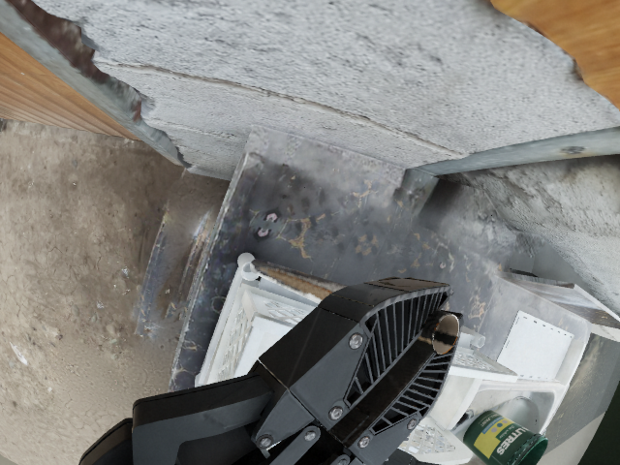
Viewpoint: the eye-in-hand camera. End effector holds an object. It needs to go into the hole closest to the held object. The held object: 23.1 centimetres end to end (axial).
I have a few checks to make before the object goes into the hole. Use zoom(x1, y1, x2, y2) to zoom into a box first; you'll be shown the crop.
zoom(210, 220, 310, 320)
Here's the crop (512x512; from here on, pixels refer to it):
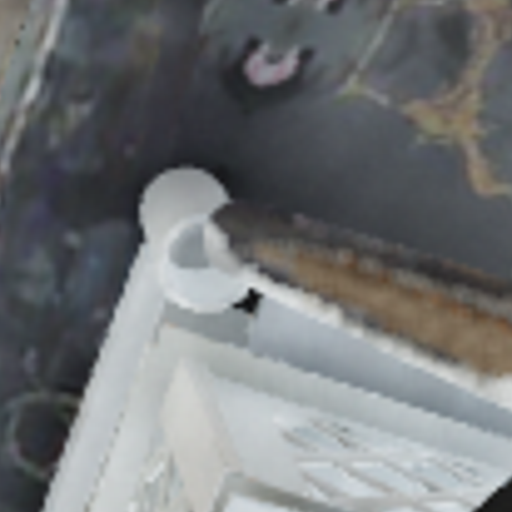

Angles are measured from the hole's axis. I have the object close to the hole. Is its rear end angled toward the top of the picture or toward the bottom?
Top

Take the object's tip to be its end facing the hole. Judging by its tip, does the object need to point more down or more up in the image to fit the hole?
up

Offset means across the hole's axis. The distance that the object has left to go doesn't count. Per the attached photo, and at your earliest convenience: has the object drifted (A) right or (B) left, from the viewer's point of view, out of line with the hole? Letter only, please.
A

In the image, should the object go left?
Yes

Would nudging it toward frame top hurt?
Yes

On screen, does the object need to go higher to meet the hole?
No

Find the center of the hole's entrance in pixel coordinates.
(207, 263)

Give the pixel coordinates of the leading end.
(241, 238)

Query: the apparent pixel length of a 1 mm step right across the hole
5.0

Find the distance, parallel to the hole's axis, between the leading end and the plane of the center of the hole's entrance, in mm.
Hard to tell from nearly end-on: about 0 to 26 mm. A side view would settle it.

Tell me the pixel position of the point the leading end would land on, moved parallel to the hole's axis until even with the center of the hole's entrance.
(239, 234)

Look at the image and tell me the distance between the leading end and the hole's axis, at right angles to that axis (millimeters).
8.6 mm
